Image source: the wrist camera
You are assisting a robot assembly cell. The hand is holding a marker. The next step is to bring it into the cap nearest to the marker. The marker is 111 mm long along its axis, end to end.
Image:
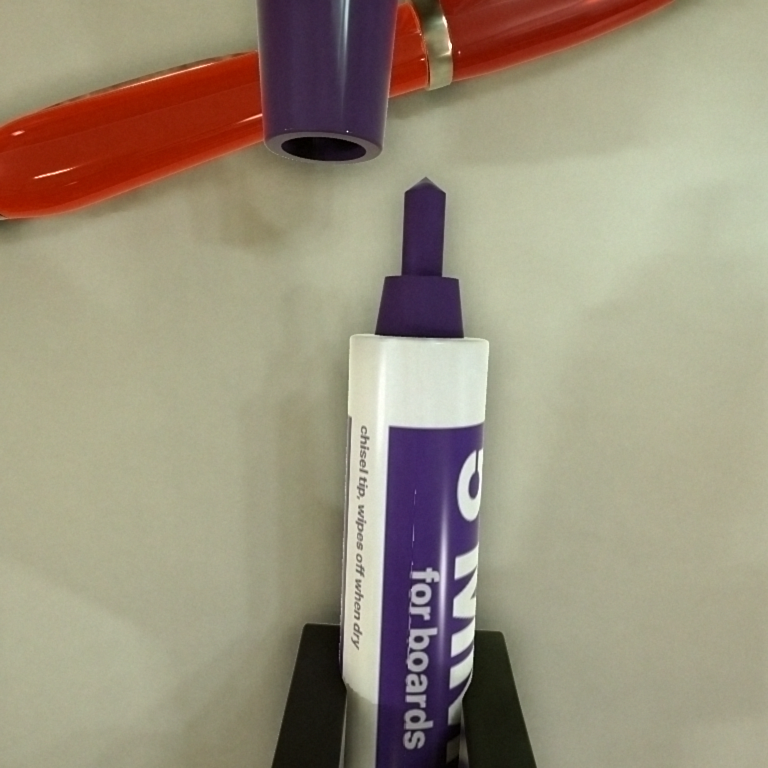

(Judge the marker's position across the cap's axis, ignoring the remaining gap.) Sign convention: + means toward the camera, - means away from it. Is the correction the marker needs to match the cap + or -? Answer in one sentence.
The correction is -.

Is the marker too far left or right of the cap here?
right
